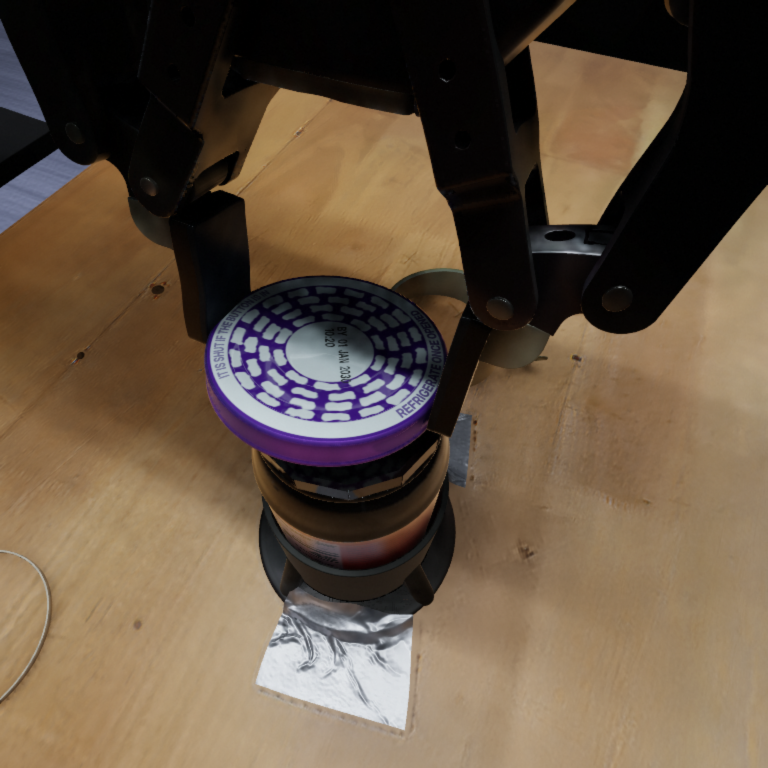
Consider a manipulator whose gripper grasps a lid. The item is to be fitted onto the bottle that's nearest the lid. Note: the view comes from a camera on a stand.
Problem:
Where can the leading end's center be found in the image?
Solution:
(329, 367)
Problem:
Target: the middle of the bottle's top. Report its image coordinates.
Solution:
(348, 396)
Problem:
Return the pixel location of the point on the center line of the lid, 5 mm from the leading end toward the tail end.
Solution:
(330, 355)
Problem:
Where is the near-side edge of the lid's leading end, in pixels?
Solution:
(341, 467)
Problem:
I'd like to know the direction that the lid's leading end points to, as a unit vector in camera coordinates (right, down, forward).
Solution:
[-0.10, 0.67, 0.73]
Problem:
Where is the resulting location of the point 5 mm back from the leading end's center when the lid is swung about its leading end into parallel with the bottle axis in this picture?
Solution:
(328, 357)
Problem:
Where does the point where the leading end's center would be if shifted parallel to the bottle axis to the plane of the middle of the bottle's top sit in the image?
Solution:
(333, 391)
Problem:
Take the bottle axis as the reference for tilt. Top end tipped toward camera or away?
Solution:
away
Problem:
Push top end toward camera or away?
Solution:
toward
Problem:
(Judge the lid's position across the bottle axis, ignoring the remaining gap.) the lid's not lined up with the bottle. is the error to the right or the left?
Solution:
to the left
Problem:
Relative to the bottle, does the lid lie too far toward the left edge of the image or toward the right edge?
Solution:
It lies too far toward the left edge.
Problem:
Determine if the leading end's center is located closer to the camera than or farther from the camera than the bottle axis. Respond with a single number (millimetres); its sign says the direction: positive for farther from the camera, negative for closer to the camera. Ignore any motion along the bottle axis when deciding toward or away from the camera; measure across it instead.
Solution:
+2.6
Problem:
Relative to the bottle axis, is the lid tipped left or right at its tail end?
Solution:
right
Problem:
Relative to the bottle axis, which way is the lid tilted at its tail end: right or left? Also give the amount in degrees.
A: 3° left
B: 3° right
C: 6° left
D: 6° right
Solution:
D
